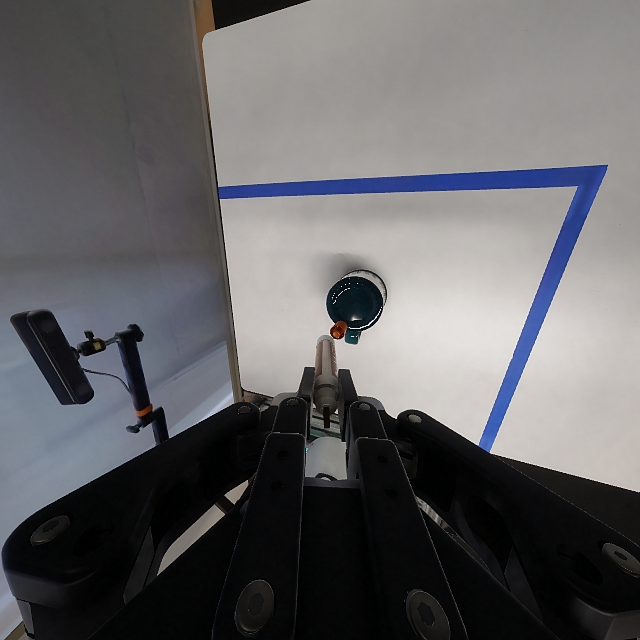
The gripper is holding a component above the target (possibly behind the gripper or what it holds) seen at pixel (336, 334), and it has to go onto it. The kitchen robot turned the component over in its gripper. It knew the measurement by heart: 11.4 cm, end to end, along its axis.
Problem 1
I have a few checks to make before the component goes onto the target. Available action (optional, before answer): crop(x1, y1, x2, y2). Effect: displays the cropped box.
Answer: crop(260, 290, 360, 390)
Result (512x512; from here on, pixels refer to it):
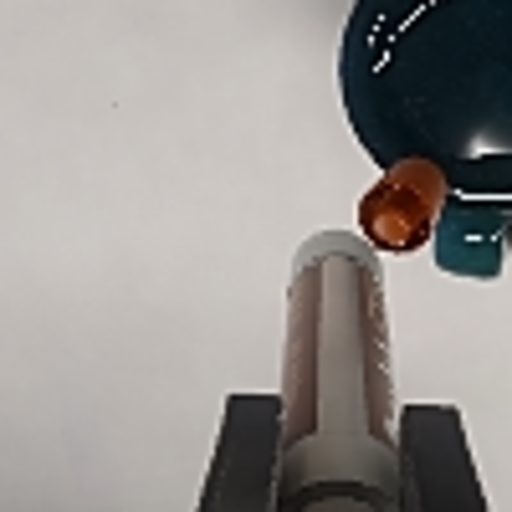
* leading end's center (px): [336, 272]
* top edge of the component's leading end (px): [336, 228]
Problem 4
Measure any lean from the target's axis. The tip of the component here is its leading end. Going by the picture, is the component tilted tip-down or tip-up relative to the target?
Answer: tip-down
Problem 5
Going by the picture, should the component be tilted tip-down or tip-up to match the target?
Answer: tip-up
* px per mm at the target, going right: 4.4
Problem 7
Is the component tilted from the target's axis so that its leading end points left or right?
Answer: left
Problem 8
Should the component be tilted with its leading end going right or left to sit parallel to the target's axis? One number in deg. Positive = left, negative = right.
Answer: -16.8
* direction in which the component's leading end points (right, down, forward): [0.02, -0.22, 0.97]
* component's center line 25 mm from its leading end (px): [336, 321]
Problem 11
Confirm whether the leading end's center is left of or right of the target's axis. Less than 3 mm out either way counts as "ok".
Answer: ok
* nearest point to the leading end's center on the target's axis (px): [343, 297]
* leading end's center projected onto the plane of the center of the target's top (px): [383, 205]
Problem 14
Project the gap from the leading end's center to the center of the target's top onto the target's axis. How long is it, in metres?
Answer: Unclear at this size: about 0.0290 to 0.0550 m. A closer look would help.
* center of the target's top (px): [389, 227]
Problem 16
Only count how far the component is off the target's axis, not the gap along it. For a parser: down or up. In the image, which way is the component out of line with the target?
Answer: up
